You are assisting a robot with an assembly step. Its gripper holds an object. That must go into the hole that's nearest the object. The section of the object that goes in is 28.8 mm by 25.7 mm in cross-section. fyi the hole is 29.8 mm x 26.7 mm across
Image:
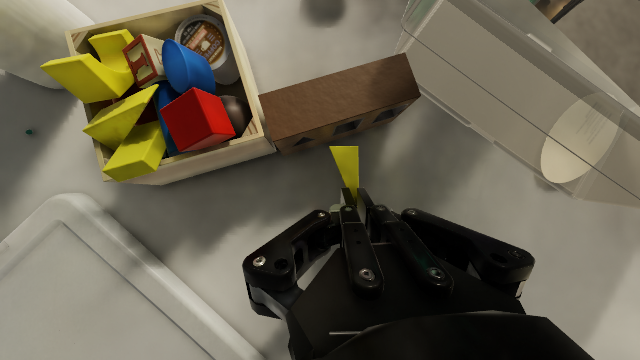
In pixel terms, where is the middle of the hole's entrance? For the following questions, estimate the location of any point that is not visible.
[347, 127]
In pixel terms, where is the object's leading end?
[343, 148]
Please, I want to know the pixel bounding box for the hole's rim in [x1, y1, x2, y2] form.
[332, 117, 363, 136]
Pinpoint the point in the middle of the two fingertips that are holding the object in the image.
[351, 197]
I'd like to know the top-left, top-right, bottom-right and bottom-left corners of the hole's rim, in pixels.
[336, 126], [363, 117], [356, 128], [332, 136]
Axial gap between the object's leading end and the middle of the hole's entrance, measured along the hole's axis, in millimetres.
21 mm
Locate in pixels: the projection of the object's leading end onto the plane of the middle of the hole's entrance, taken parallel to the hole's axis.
[336, 128]
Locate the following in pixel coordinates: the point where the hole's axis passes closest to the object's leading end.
[353, 146]
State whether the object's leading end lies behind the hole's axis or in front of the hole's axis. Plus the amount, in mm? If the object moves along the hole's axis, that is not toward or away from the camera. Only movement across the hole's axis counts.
Can't tell exactly from this view: probably between 14 mm in front and 2 mm behind. I'd look again from closer, or from another side.
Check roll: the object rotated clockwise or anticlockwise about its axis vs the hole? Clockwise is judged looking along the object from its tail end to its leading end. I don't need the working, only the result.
anticlockwise
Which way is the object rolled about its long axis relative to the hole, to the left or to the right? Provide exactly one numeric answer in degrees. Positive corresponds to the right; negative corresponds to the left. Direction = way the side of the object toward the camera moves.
-12
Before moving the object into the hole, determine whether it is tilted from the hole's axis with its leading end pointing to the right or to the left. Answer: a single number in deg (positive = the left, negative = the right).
-19
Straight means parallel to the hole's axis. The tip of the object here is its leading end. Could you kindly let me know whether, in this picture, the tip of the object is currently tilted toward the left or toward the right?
The tip is tilted toward the right.
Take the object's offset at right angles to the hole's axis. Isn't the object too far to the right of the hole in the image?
No
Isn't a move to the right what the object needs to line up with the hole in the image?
Yes
